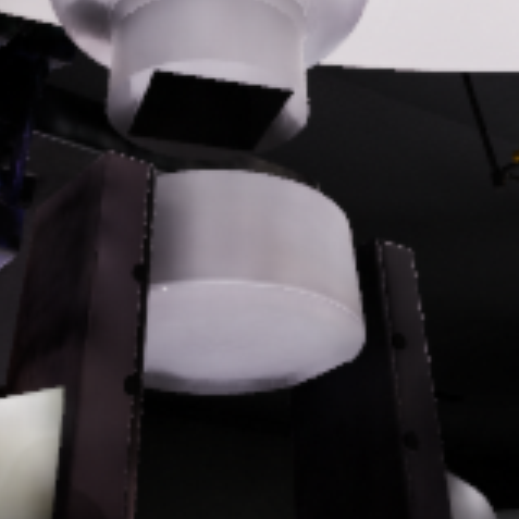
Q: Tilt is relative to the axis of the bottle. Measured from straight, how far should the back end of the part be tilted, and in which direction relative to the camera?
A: 5°, away from the camera
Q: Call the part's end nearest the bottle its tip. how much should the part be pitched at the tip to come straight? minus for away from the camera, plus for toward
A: +5°
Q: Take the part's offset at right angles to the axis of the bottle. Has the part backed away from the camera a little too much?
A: Yes
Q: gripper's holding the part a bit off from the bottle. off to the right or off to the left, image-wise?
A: to the right
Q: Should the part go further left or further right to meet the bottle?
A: left
